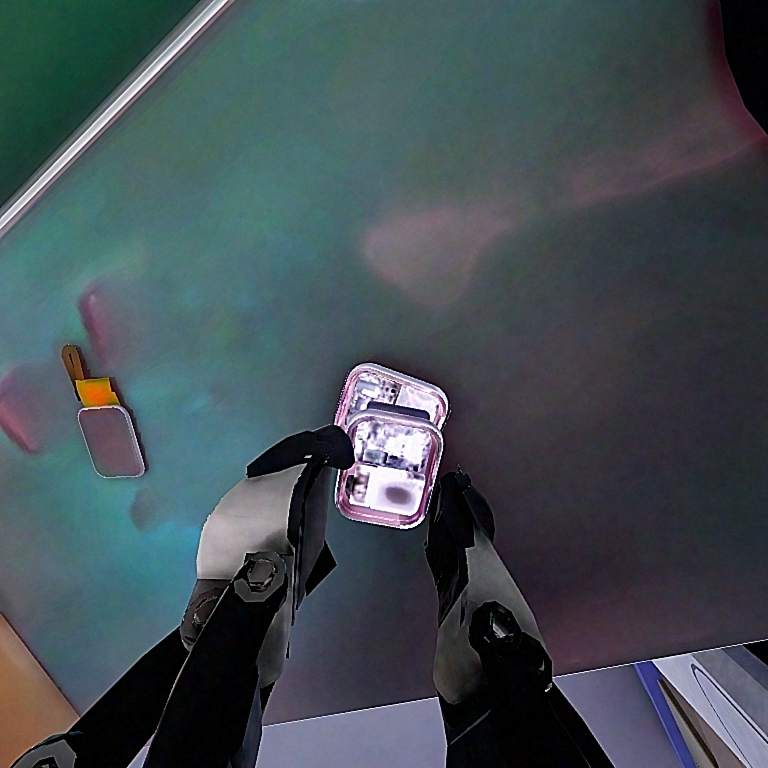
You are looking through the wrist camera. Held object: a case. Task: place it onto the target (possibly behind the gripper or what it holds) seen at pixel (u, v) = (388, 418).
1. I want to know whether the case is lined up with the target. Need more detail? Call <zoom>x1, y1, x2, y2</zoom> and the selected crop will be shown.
<zoom>250, 330, 510, 590</zoom>
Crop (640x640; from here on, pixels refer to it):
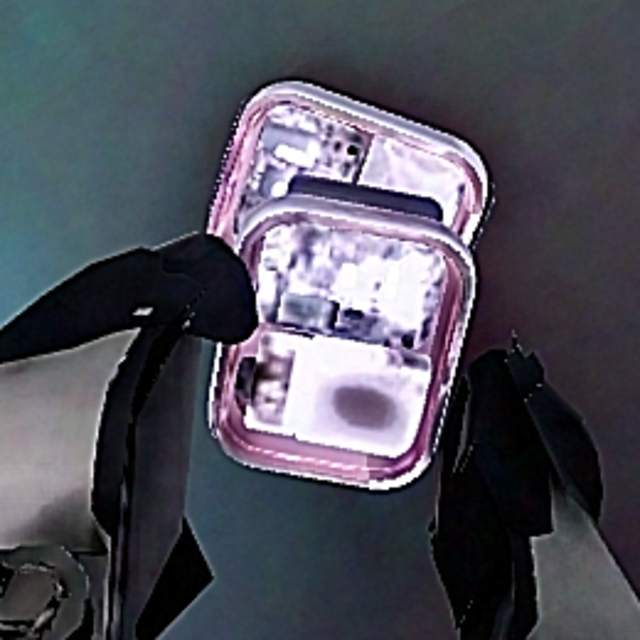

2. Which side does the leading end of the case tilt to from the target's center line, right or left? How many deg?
8° left

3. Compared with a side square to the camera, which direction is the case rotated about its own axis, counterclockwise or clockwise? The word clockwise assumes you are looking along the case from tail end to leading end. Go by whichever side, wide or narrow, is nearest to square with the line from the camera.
clockwise

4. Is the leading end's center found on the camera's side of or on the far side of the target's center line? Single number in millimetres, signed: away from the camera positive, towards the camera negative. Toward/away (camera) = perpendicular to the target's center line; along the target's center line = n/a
16
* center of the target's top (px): (339, 218)
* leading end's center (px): (338, 318)
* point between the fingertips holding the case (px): (335, 355)
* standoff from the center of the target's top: 4 mm
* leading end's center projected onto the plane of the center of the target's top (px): (342, 308)
